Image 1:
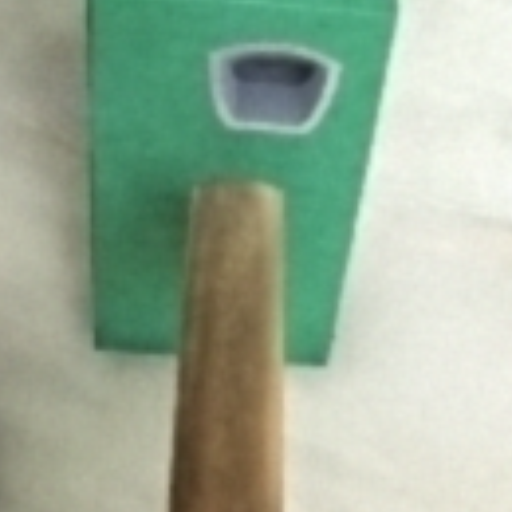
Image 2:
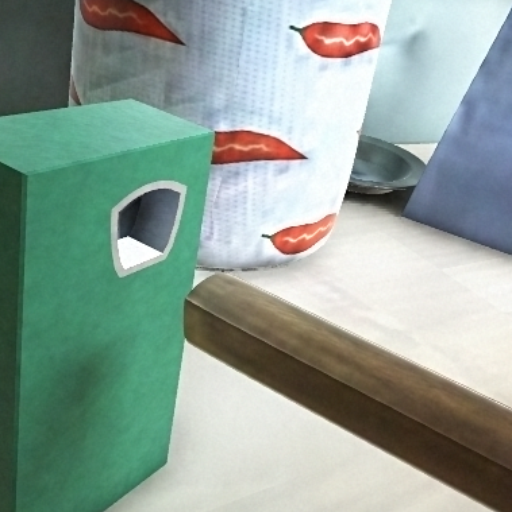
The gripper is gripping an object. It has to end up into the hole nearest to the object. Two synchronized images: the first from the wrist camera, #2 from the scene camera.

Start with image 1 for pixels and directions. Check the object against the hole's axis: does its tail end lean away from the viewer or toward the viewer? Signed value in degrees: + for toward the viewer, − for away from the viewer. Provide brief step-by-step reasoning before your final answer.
If it were straight, the object would be seen about 47° from end-on
It's seen about 47° from end-on
Its tail end leans 47 - 47 = 0°
Answer: 0

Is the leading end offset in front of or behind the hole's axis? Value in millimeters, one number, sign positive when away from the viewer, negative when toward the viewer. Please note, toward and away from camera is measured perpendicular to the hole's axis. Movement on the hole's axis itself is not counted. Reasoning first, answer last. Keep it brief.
Image 1: leading end at [236, 203], hole at [272, 88]
Image 2: leading end at [203, 303], hole at [148, 226]
Let g be the gap along the axis, d the offset away from image 1's camera, and s the offset to the right in image 1
s ≈ -4.7 mm
In image 1 it looks 18.8 mm out along the axis: 0.67 g + 0.74 d + 0.01 s = 18.8
In image 2 it looks 8.7 mm across the axis (down is positive): 0.82 d - 0.57 s = 8.7
Solving: g = 20.0 mm, d = 7.3 mm
Answer: 7.3

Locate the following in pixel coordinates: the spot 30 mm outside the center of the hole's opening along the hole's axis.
[265, 220]

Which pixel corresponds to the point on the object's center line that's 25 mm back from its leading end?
[230, 326]

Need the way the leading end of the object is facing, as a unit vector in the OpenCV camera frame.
[-0.01, -0.82, 0.57]

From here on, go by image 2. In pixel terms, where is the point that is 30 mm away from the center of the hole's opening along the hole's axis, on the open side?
[264, 283]

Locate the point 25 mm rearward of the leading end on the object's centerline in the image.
[311, 361]

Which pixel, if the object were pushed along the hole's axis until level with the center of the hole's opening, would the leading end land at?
[129, 264]

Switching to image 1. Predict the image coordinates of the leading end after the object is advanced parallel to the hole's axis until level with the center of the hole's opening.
[242, 118]
